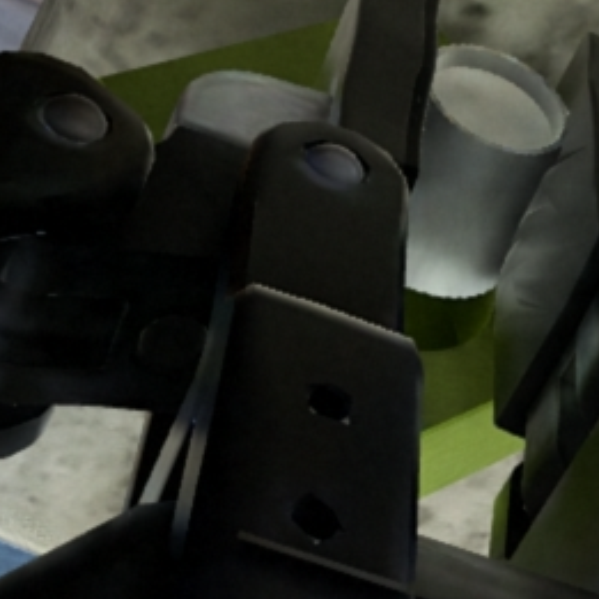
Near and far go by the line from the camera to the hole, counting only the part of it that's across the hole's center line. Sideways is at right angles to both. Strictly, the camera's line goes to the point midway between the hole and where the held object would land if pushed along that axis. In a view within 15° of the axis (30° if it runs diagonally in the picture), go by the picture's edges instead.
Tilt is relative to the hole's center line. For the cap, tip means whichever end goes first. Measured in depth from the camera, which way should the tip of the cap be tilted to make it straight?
Away from the camera

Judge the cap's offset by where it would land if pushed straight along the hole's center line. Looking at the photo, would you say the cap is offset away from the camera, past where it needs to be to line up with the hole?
No
